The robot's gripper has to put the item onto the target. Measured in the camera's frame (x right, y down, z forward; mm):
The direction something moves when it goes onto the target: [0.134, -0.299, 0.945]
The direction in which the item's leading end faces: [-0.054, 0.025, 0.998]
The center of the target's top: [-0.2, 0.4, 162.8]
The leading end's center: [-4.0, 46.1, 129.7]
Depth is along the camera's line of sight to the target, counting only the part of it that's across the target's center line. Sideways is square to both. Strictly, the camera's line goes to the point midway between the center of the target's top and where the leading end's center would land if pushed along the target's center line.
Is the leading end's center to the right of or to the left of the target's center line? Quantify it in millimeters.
11.7 mm right
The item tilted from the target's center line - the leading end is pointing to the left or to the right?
Left
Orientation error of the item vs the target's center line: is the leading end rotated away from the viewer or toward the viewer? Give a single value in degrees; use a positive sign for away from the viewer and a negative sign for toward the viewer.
21
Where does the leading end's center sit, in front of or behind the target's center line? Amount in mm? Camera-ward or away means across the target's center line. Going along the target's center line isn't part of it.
31.6 mm behind
